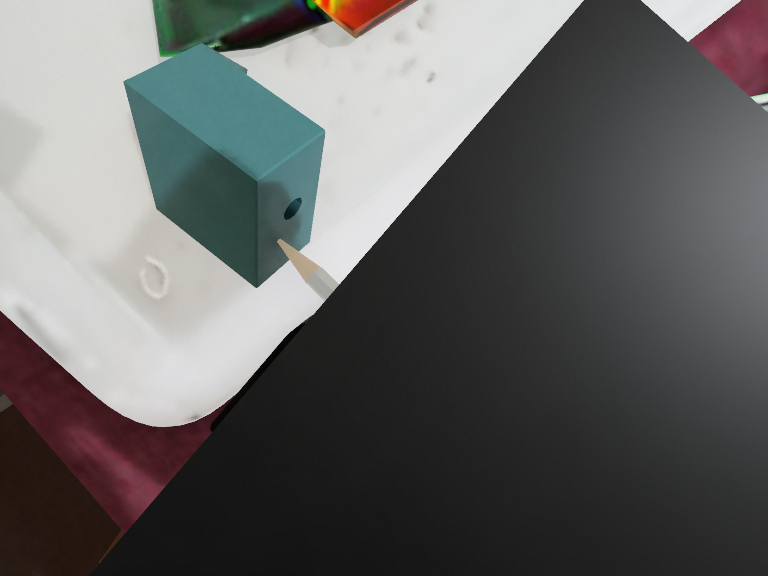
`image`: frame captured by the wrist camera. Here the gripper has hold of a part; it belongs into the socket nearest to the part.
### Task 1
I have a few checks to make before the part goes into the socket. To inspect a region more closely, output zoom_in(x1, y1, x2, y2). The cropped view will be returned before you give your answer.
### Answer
zoom_in(220, 150, 370, 300)
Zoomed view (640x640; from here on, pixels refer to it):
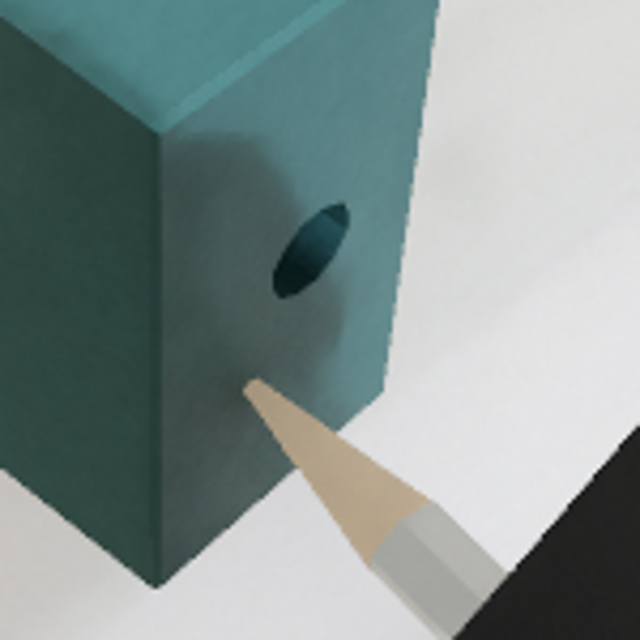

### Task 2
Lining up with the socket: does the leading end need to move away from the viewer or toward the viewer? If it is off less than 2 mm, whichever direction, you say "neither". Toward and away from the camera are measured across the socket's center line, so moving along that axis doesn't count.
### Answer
toward

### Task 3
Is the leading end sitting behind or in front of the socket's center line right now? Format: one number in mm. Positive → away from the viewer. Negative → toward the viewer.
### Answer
5

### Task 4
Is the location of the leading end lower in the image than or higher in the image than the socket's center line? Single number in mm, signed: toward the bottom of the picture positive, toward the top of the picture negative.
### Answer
9

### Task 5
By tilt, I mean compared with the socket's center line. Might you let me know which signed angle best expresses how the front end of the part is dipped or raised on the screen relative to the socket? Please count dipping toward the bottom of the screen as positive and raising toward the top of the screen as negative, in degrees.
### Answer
-7°

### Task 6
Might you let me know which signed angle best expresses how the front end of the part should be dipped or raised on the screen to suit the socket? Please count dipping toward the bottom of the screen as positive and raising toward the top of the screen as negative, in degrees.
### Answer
+7°
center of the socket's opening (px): x=311, y=251
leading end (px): x=251, y=385
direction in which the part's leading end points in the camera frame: [-0.71, -0.68, 0.17]
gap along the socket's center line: 0 mm
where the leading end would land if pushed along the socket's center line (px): x=249, y=384
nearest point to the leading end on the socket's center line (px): x=313, y=252
